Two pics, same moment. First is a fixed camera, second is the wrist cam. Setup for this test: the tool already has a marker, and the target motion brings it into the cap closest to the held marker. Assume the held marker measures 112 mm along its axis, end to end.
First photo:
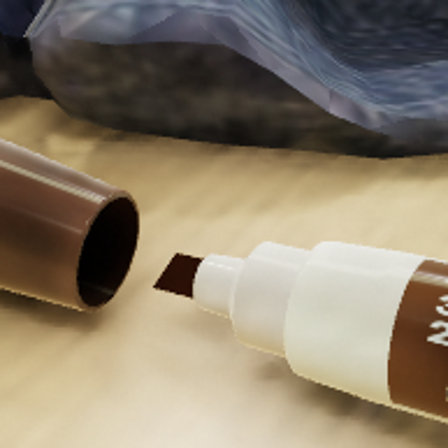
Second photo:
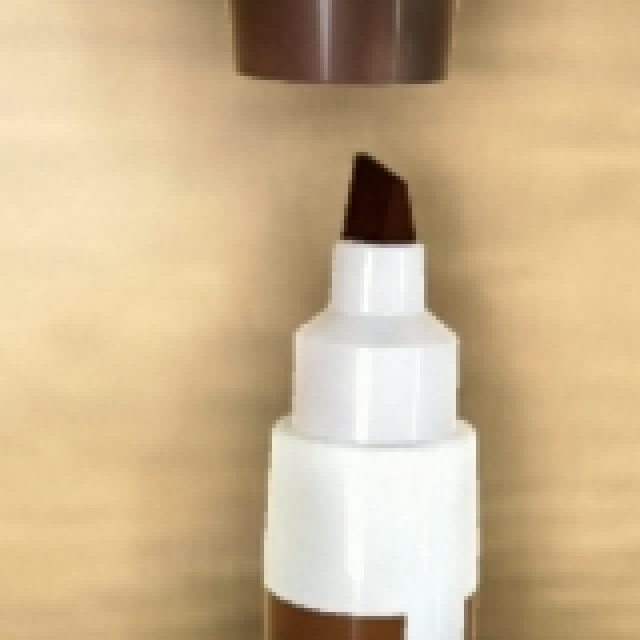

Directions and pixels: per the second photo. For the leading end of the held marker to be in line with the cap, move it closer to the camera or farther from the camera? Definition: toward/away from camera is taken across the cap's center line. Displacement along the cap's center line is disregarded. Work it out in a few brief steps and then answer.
The second photo: leading end at (376, 153), cap at (342, 76)
The first photo: leading end at (158, 273), cap at (108, 251)
Let g be the gap along the axis, d the offset away from the second photo's camera, and s the offset to the right in the second photo
s ≈ 2.5 mm
In the second photo it looks 5.4 mm out along the axis: 1.0 g - 0.08 d = 5.4
In the first photo it looks 0.5 mm across the axis (down is positive): 0.8 d - 0.6 s = 0.5
Solving: g = 5.6 mm, d = 2.5 mm
Answer: Closer

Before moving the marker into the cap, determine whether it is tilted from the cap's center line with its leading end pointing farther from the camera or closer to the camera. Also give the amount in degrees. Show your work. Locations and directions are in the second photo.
Leading end at (376, 153)
30 mm back along its center line: (368, 539)
If it were straight, that would be at (370, 527)
The difference has a component of 14.8 px closer to the camera
At about 4.8 px/mm, that's 14.8 / 4.8 = 3.1 mm
Its tail end leans asin(3.1 / 30) = 6° that way, so its leading end points farther from the camera
Answer: Farther, 6°

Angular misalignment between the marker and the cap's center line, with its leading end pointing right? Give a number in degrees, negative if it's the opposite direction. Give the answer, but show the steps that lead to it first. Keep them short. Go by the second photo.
Leading end at (376, 153)
30 mm back along its center line: (368, 539)
If it were straight, that would be at (370, 527)
The difference has a component of 2.3 px left
At about 12.39 px/mm, that's 2.3 / 12.39 = 0.2 mm
Its tail end leans asin(0.2 / 30) = 0° that way
Answer: 0

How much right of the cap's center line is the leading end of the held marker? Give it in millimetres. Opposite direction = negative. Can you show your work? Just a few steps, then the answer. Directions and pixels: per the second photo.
Leading end at (376, 153), cap at (342, 76)
Gap along the axis ≈ 5.7 mm
Pushed straight in, it lands at (377, 74)
Its miss has a component of 35.4 px right
Scale that way ≈ 13.94 px/mm
Offset = 35.4 / 13.94 = 2.5 mm
Answer: 2.5
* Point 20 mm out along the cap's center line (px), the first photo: (255, 302)
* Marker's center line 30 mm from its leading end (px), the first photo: (389, 331)
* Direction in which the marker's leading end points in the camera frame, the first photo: [-0.85, -0.15, 0.51]
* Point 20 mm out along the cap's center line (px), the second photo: (340, 349)
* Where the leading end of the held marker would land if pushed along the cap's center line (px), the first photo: (119, 259)

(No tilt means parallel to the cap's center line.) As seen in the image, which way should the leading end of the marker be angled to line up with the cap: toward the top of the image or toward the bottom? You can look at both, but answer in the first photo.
top

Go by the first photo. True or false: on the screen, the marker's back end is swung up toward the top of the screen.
True
